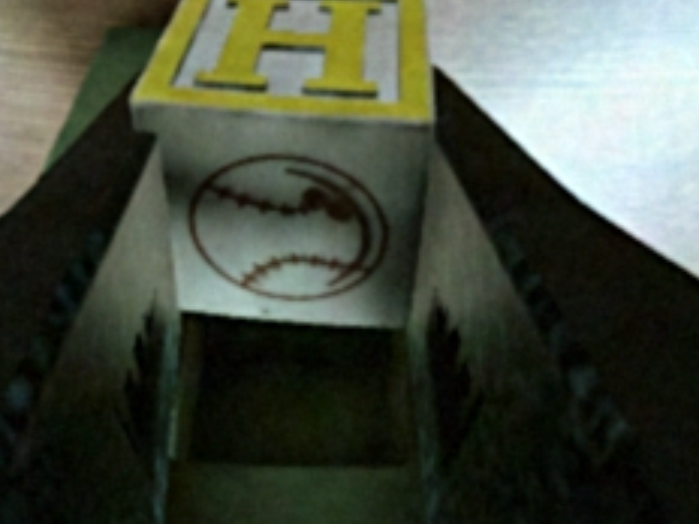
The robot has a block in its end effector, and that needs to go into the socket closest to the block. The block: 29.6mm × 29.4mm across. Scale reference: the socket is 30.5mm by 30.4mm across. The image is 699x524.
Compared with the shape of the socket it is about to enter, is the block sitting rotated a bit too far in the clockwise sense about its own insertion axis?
Yes
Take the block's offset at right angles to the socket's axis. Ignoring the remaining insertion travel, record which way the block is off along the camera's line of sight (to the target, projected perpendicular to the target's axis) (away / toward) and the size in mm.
Away, 7.8 mm
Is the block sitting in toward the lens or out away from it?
out
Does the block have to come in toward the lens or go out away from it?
in
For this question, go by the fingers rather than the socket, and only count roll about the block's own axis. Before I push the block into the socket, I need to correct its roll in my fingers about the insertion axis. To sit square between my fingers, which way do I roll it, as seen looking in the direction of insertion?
Counterclockwise
